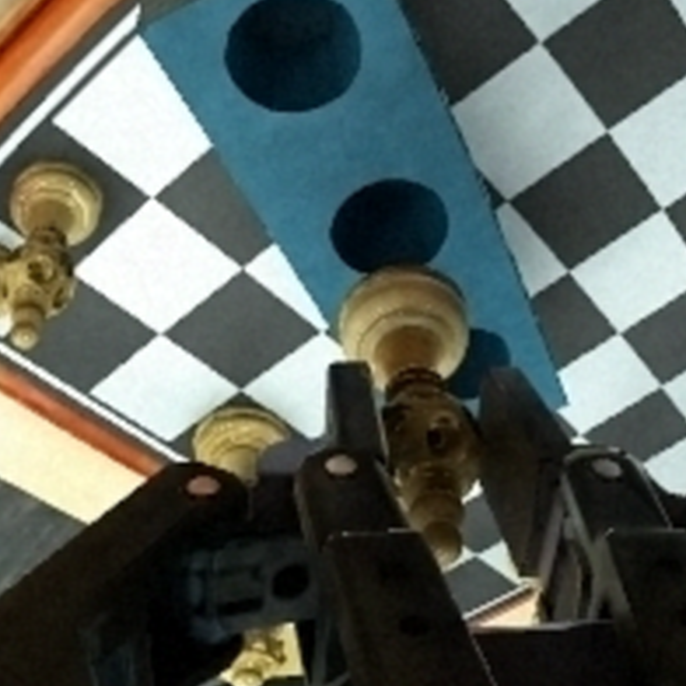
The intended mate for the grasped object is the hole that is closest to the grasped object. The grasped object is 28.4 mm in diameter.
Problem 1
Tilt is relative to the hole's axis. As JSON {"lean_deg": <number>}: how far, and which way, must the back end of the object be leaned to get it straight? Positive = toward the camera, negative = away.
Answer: {"lean_deg": -8}
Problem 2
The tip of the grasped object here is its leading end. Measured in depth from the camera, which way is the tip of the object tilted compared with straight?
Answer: Away from the camera
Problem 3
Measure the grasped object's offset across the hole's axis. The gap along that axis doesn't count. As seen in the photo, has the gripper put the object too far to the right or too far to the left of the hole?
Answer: It has put it too far to the left.
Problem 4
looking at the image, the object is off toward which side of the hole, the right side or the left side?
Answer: the left side
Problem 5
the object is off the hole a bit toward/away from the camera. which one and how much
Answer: toward, 2.4 mm
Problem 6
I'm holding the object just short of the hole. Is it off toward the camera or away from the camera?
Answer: It's off toward the camera.
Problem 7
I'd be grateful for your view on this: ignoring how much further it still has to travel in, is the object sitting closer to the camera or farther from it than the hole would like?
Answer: closer
